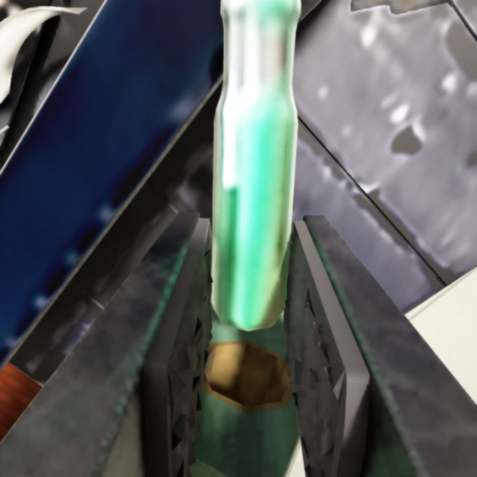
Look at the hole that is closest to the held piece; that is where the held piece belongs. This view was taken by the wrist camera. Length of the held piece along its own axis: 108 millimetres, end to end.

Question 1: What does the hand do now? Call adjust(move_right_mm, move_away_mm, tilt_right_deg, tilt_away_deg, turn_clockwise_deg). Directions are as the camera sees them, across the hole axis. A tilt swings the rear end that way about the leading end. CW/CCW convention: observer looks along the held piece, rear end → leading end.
adjust(2.4, 2.1, 9, 0, 0)
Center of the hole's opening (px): (246, 371)
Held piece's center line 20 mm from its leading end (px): (252, 214)
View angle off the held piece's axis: 58°
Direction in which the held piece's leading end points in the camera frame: [-0.03, 0.93, 0.36]
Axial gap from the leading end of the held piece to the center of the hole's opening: 15 mm
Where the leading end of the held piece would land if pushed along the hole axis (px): (233, 375)
